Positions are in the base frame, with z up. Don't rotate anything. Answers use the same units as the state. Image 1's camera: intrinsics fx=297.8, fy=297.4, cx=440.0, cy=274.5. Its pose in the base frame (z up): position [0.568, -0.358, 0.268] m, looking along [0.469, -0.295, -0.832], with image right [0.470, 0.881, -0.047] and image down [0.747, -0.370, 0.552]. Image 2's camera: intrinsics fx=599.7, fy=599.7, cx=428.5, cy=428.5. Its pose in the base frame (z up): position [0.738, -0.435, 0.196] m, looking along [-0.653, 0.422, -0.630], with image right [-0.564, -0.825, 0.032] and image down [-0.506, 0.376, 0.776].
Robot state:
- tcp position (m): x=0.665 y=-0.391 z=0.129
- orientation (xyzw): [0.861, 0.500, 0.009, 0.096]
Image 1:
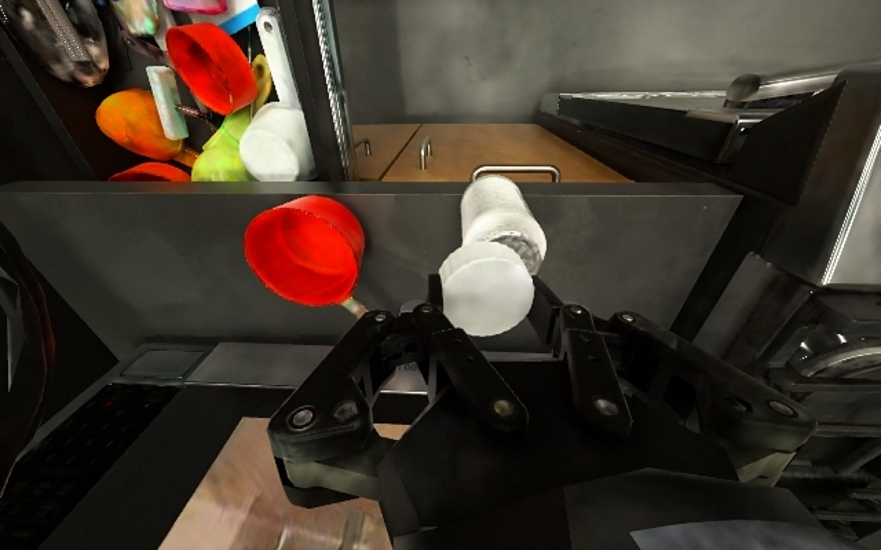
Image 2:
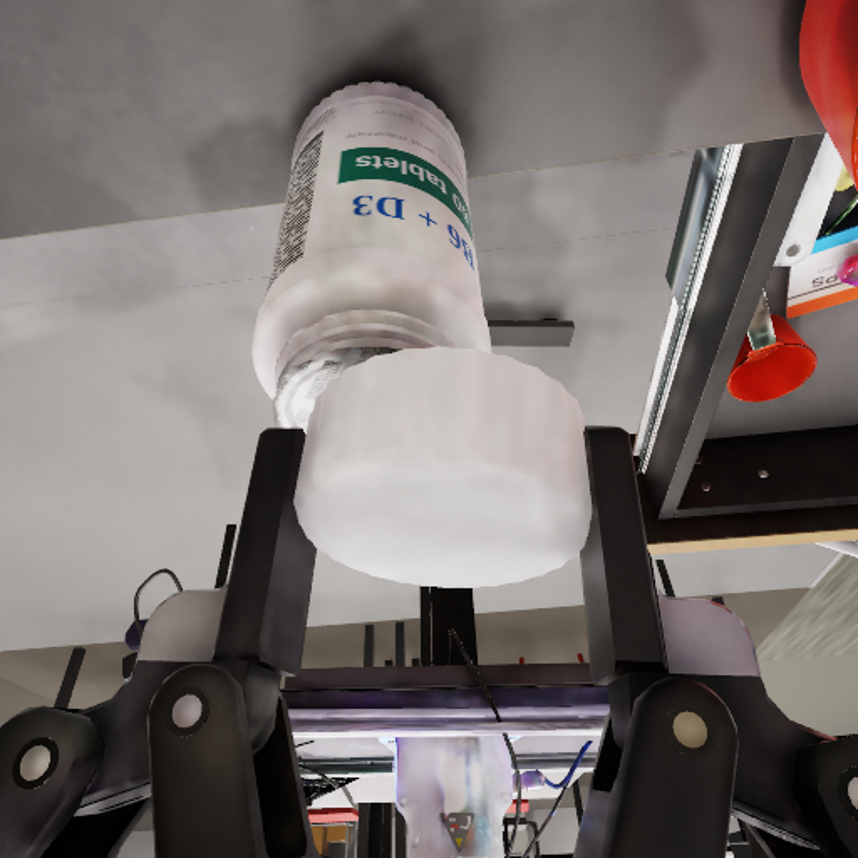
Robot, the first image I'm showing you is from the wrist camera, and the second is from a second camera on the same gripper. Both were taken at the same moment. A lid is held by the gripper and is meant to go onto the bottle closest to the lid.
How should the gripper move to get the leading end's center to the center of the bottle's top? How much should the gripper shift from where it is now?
x=0.003 y=0.016 z=-0.012
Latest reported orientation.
[0.861, 0.500, 0.009, 0.096]
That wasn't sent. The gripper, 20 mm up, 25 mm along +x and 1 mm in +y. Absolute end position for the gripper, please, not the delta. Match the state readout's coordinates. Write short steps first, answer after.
Now at x=0.665 y=-0.391 z=0.129
Move by x=0.025 y=0.001 z=0.020
x: 0.665 + 0.025 = 0.690
y: -0.391 + 0.001 = -0.390
z: 0.129 + 0.020 = 0.149
Final answer: x=0.690 y=-0.390 z=0.149
